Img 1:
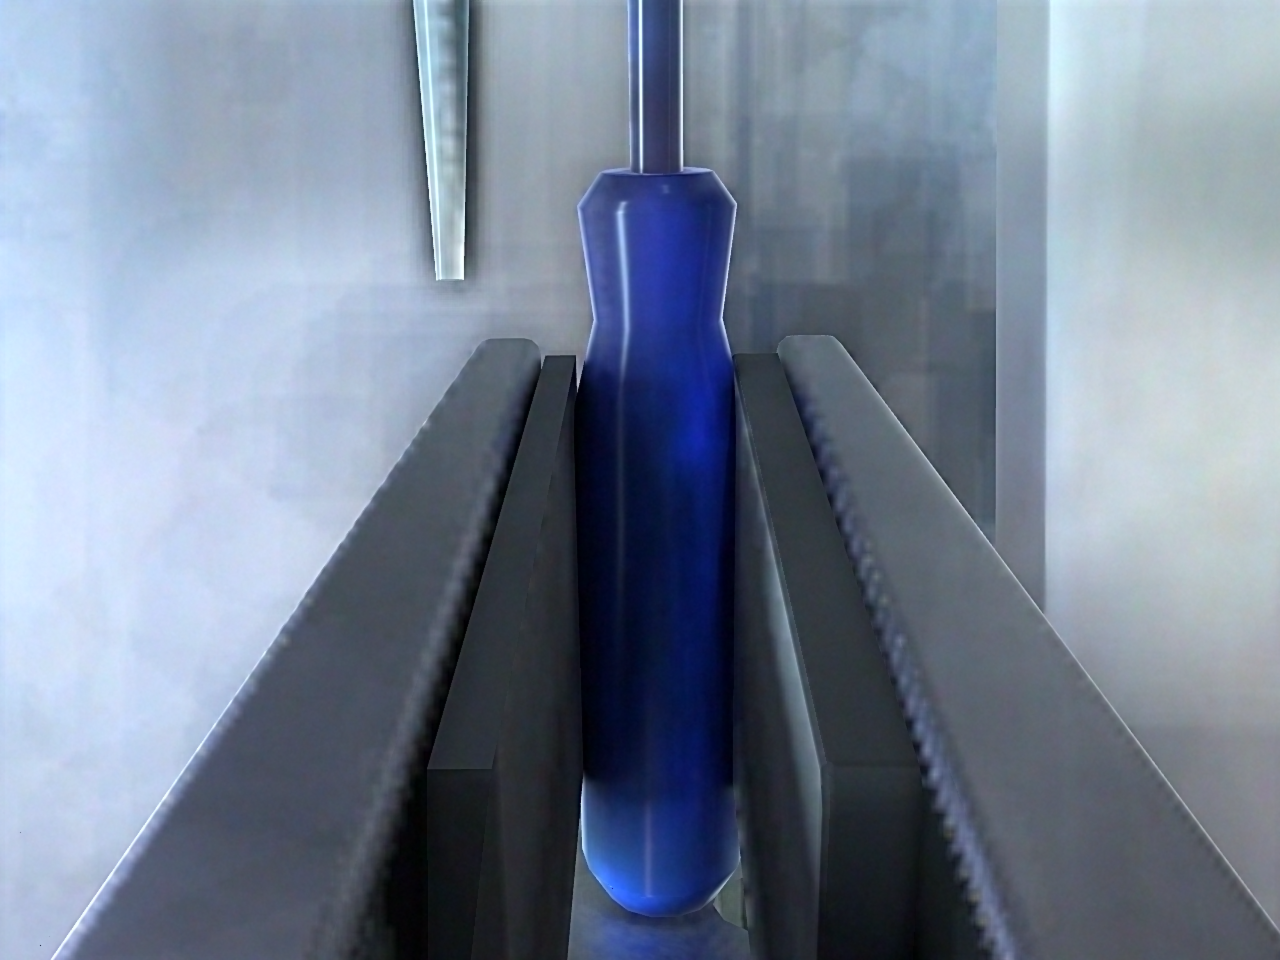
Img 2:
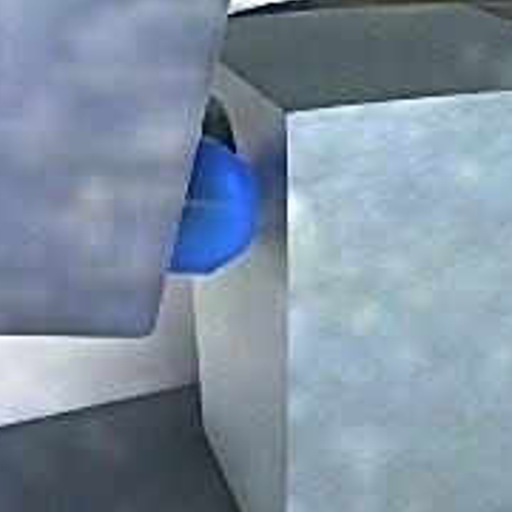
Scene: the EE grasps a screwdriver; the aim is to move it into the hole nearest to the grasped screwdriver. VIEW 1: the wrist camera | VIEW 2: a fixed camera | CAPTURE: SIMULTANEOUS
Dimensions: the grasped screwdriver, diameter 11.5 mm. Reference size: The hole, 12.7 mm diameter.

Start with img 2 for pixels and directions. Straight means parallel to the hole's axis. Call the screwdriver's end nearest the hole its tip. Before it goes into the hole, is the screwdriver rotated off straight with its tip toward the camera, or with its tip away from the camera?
It's rotated with its tip away from the camera.
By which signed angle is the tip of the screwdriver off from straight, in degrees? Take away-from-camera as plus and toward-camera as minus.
+5.2°
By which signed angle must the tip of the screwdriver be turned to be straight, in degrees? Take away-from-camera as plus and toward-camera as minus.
-5.2°
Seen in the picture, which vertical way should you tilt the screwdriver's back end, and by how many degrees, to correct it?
Down, 12.3°
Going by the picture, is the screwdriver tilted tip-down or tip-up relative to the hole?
tip-down
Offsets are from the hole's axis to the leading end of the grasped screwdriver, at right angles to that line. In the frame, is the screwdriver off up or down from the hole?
down
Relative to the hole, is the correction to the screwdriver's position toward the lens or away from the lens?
Away from the lens
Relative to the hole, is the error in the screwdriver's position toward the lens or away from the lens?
Toward the lens
